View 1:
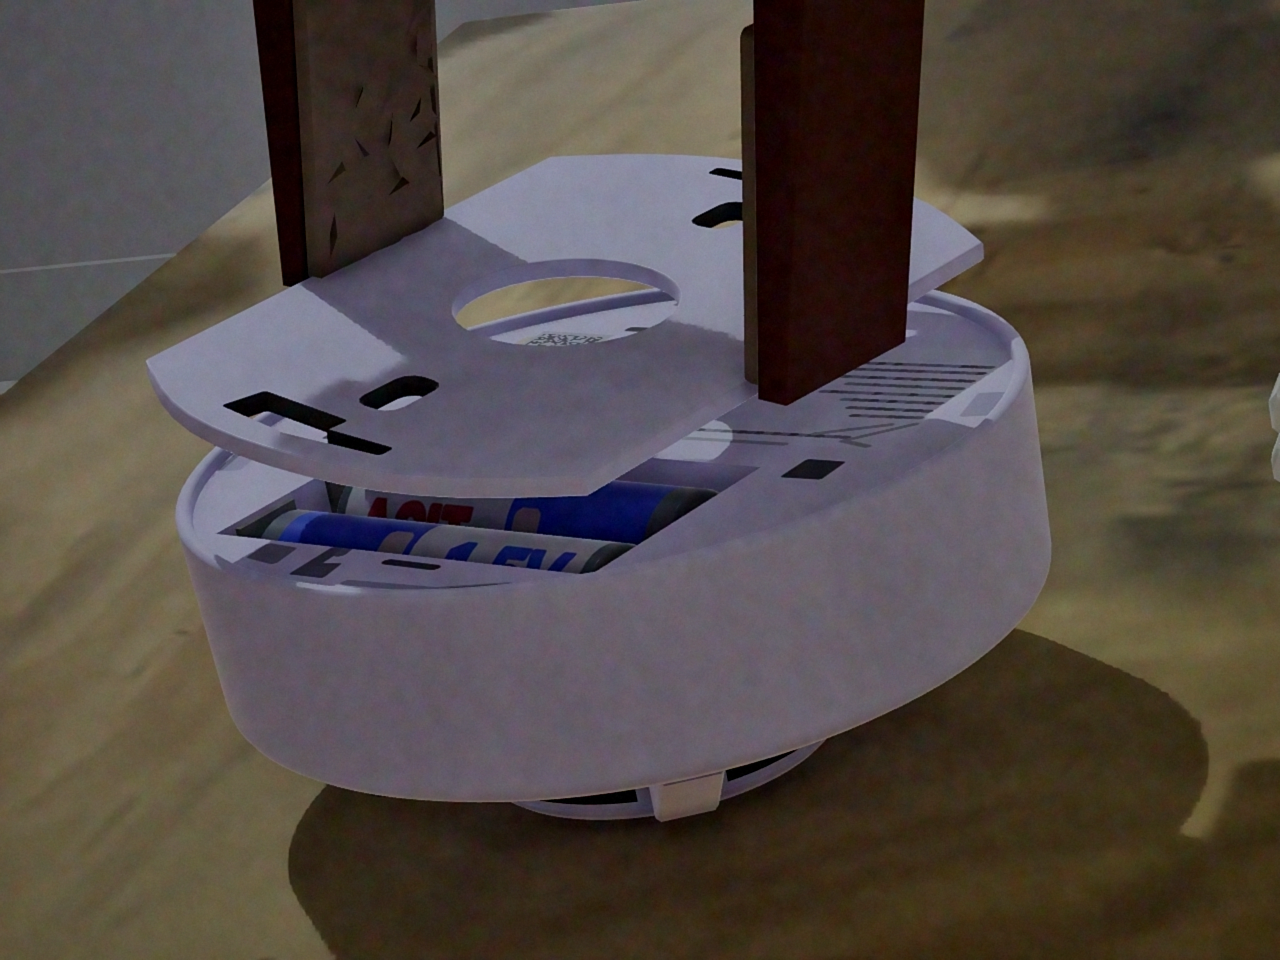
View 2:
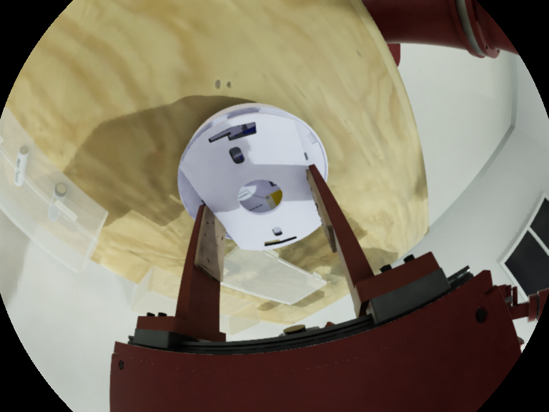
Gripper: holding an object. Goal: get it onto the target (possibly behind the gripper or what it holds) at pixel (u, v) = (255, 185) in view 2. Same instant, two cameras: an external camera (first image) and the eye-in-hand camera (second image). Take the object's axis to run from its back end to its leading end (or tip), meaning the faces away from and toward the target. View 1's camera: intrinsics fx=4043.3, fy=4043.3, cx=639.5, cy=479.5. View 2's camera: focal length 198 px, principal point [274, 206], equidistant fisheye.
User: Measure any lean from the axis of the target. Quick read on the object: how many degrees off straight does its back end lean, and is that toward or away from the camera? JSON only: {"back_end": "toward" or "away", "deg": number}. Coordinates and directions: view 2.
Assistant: {"back_end": "away", "deg": 2}
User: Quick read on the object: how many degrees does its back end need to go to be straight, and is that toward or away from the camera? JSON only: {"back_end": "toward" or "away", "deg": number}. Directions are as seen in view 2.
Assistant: {"back_end": "toward", "deg": 2}
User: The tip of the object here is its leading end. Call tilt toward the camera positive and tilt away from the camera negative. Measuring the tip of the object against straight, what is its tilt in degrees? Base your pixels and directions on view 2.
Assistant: +2°
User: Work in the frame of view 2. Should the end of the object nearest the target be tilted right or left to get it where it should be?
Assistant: left
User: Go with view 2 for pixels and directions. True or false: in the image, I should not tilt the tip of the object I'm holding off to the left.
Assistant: False
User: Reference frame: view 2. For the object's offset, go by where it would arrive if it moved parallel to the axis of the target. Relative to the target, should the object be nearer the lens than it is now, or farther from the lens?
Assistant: Farther
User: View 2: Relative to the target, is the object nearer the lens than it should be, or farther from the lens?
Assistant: Nearer
